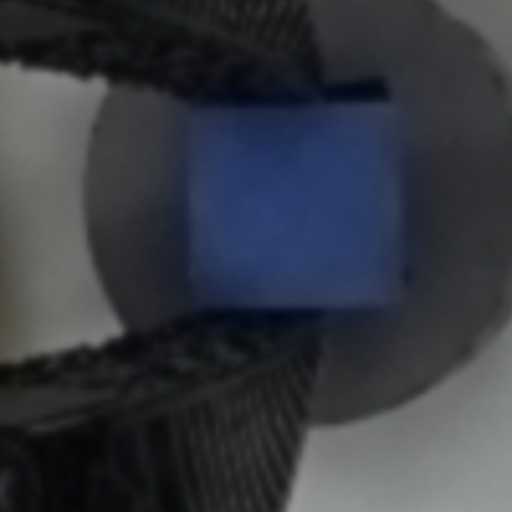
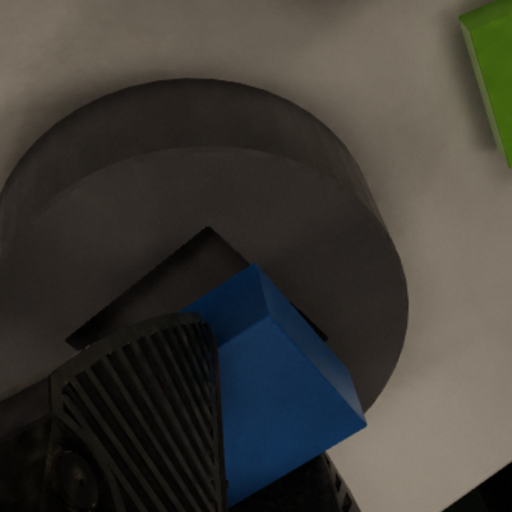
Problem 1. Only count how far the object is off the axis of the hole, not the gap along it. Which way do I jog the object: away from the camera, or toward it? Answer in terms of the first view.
away
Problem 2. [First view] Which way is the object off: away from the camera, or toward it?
toward
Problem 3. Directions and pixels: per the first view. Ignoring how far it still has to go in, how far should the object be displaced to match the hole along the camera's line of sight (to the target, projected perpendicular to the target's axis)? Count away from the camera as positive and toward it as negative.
+3.6 mm
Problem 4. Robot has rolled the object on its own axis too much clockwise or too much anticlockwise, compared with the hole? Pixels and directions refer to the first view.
clockwise
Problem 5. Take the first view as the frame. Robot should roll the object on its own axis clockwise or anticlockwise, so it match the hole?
anticlockwise
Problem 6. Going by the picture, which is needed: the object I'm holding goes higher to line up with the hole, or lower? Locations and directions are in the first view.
higher
